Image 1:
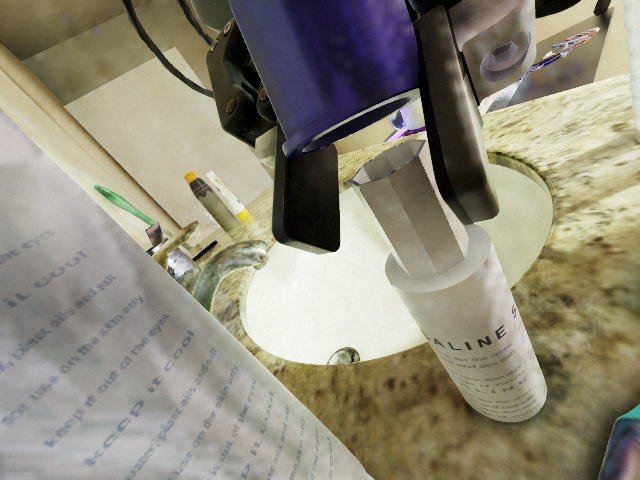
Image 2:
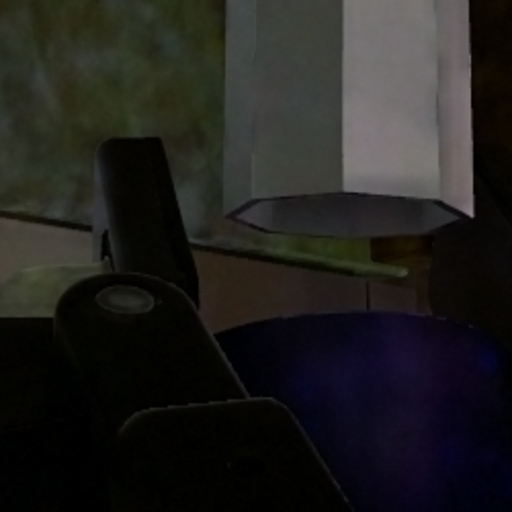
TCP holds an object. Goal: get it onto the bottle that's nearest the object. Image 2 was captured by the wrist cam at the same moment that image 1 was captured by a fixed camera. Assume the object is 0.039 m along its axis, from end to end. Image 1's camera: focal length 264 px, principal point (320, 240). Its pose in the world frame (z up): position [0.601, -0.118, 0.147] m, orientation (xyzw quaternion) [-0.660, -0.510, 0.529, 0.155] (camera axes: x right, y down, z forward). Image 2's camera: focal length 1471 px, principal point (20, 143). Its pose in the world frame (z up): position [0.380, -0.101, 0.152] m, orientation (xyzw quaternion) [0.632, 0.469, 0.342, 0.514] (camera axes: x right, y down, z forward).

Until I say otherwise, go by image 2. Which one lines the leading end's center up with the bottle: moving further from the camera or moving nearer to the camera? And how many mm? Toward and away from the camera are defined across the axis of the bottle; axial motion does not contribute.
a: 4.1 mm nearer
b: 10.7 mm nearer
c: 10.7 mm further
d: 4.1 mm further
b

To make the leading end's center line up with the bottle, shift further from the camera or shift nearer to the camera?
Nearer

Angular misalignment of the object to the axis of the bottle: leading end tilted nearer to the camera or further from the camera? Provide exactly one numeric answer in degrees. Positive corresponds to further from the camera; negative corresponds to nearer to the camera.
+14

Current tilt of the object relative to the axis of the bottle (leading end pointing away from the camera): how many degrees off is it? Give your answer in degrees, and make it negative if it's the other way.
+14

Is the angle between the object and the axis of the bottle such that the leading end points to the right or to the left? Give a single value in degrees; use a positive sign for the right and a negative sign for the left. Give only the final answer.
-5

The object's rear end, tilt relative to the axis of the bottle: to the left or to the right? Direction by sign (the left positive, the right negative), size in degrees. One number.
-5
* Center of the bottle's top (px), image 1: (385, 161)
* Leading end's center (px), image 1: (354, 127)
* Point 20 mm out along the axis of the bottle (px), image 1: (351, 95)
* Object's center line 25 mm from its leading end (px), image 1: (310, 13)
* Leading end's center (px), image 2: (333, 374)
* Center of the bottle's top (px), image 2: (346, 217)
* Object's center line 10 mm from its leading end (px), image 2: (342, 470)
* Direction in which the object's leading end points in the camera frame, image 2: [0.02, -0.87, 0.48]
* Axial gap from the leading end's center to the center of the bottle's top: 14.2 mm
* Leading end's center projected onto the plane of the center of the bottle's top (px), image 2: (333, 237)
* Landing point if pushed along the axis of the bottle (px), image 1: (381, 177)

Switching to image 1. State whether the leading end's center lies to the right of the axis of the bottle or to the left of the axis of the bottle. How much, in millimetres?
Left, 2.8 mm

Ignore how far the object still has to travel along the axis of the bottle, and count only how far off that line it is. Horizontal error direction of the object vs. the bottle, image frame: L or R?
L
